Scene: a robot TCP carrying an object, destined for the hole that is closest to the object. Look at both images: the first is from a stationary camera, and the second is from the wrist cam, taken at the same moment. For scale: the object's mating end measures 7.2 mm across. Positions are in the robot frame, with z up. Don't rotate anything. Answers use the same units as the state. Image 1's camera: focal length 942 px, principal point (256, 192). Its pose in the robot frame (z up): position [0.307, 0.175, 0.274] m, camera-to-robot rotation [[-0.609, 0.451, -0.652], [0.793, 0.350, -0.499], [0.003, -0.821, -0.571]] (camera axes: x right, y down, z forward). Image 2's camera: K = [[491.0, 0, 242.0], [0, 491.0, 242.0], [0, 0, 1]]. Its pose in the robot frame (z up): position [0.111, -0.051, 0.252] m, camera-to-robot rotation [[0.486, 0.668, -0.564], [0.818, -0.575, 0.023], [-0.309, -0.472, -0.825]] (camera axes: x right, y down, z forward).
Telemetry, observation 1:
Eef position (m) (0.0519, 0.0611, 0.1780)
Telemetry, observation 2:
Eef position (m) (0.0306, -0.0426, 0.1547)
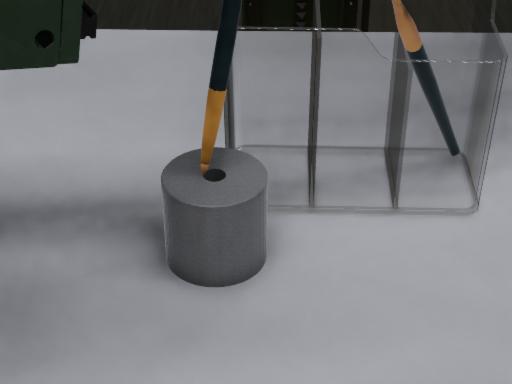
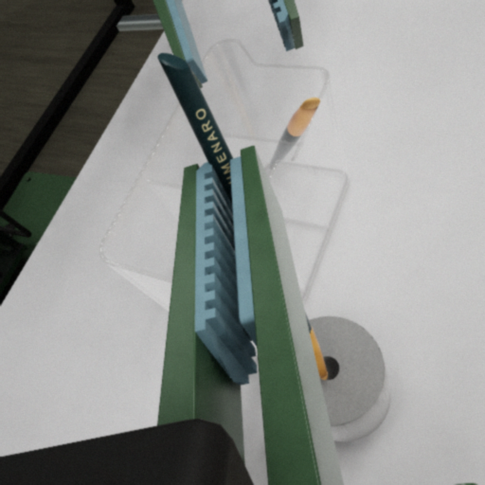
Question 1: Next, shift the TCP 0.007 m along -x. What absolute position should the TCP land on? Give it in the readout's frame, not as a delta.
(0.0236, -0.0426, 0.1547)
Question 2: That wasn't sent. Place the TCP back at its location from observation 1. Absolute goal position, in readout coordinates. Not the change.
(0.0519, 0.0611, 0.1780)
